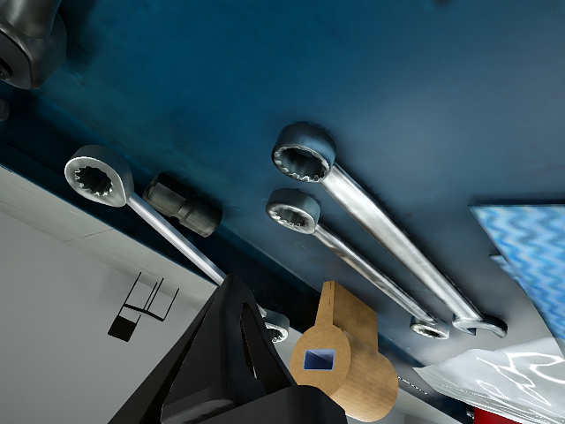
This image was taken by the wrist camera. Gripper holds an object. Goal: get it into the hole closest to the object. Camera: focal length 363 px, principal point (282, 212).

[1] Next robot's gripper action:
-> Swing the object's tail end 9° toward the bottom of the picture and 2° away from the viewer, pivoting on its leading end. Twist it 14° clockwise, as seen from its tail end. Shift the object 2.1 mm toward the bottom of the picture. Then push it straight in.

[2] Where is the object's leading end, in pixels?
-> (281, 335)

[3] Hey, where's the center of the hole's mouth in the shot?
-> (318, 359)

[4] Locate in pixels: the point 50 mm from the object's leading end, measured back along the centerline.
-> (220, 281)

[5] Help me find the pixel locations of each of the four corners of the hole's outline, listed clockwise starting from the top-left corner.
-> (306, 350), (334, 349), (332, 369), (303, 369)

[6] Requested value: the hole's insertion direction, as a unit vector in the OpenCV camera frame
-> [0.64, 0.53, 0.56]

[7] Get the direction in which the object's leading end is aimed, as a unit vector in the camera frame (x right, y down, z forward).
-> [0.54, 0.65, 0.54]

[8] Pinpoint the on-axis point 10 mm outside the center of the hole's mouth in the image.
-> (308, 354)

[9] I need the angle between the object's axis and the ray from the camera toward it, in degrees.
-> 44°

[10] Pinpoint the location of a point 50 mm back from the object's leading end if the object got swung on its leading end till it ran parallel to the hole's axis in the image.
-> (208, 296)

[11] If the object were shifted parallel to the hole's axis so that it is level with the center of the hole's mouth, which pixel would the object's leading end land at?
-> (321, 356)
